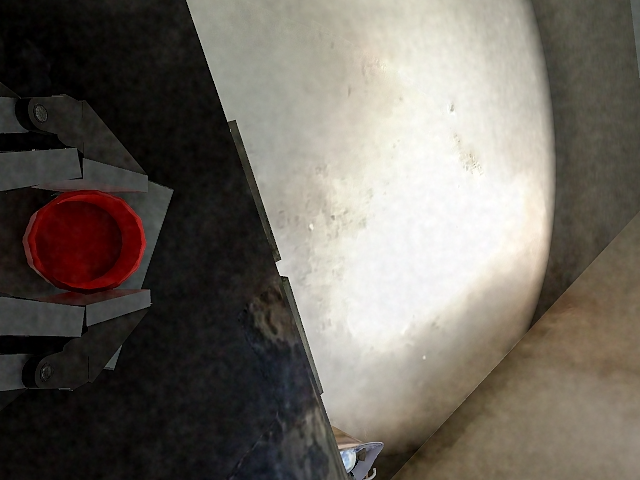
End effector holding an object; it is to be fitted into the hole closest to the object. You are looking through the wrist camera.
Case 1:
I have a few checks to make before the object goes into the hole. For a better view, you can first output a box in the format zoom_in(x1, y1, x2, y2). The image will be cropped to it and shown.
zoom_in(0, 100, 240, 340)
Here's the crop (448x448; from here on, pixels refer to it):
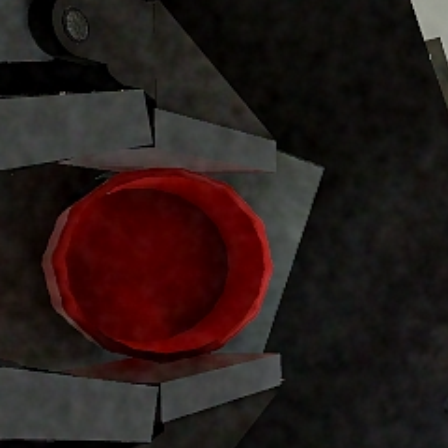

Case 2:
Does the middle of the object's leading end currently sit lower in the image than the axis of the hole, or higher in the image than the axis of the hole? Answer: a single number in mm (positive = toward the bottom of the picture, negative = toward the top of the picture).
2.7

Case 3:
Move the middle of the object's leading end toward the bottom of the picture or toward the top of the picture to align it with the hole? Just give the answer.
Up

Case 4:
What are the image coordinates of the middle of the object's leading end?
(145, 265)

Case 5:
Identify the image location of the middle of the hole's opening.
(152, 253)

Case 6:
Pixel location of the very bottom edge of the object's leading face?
(145, 352)

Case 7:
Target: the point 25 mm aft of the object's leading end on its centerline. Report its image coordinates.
(169, 265)

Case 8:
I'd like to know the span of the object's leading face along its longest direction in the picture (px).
195 px

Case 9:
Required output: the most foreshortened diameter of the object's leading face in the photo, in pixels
170 px

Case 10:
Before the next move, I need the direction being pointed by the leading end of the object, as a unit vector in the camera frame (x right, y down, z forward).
[-0.62, 0.01, 0.79]

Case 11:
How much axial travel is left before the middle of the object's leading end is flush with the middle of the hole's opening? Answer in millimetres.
Hard to tell when looking along the axis: roughly 0 to 12 mm. A look from the side would settle it.

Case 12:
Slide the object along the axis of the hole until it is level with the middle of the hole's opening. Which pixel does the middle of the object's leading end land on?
(143, 265)
